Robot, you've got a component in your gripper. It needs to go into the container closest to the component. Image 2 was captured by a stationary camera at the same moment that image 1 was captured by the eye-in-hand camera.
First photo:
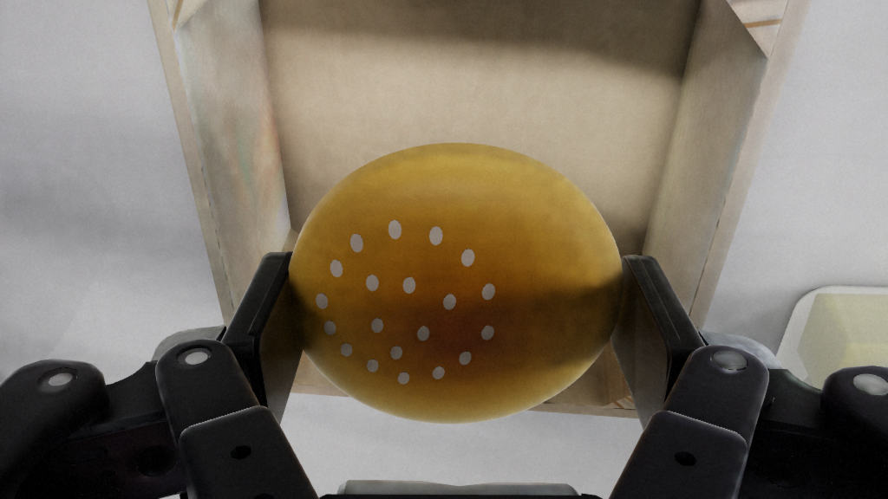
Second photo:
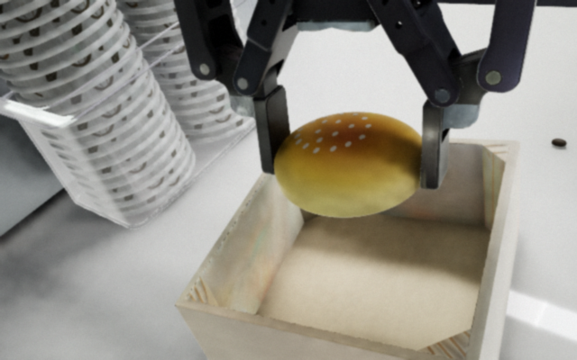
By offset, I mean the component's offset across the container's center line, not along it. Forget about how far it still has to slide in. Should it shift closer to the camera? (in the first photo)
No
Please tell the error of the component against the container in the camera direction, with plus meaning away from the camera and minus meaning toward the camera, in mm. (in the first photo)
-6.2 mm
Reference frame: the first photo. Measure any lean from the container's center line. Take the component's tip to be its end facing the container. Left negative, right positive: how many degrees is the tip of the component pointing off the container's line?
-4°
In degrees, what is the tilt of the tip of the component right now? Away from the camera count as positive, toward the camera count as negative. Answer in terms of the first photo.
+4°
